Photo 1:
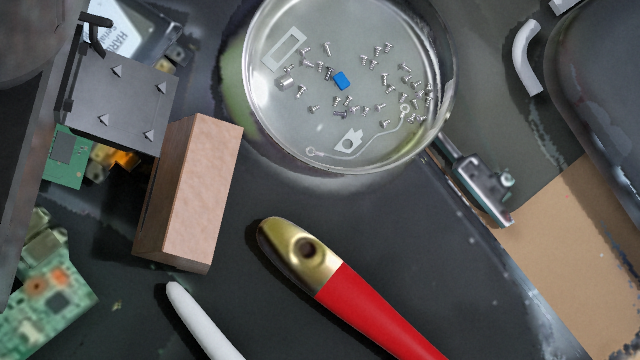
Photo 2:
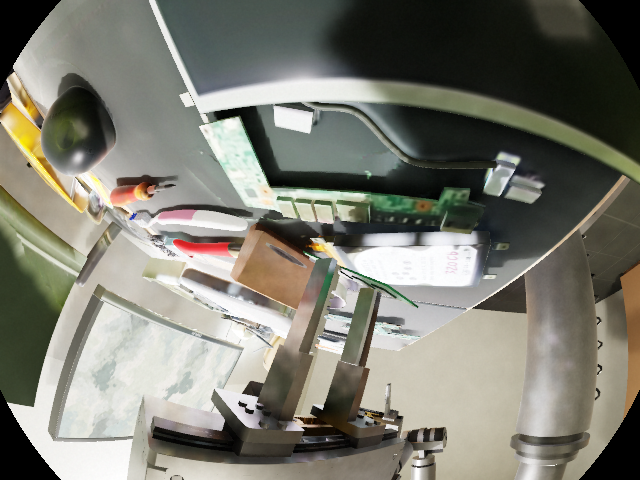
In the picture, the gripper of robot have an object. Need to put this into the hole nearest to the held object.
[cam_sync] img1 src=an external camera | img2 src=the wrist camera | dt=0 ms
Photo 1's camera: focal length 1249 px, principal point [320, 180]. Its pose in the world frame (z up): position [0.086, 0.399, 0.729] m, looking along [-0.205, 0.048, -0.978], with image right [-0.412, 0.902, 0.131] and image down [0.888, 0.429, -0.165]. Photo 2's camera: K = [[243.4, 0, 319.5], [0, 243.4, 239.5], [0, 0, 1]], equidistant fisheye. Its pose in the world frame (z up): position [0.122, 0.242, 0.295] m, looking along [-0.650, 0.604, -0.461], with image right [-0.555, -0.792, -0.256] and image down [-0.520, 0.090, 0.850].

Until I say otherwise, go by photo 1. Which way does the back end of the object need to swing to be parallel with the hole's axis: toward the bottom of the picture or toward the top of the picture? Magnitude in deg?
2° down
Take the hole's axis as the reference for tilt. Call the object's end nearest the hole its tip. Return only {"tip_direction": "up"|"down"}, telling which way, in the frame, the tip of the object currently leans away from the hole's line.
{"tip_direction": "down"}
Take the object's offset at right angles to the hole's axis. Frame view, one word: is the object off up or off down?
up
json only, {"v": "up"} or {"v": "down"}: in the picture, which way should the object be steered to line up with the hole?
{"v": "down"}
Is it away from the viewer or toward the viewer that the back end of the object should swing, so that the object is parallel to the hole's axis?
away
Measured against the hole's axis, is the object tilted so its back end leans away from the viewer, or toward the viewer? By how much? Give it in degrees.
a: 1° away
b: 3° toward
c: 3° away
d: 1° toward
b
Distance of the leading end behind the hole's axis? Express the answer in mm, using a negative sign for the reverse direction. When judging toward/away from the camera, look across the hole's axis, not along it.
6.2
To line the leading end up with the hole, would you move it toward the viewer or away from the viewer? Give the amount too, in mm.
6.2 mm toward
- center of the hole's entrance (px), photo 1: [150, 194]
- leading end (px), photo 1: [89, 154]
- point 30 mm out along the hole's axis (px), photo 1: [78, 173]
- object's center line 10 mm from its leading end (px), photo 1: [65, 146]
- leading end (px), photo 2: [320, 262]
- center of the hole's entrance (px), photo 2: [287, 256]
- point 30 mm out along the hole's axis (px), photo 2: [308, 263]
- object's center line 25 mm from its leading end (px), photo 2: [344, 272]
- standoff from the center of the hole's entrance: 26.8 mm
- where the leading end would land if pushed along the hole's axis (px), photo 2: [300, 256]
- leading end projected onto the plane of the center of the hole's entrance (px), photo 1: [152, 173]
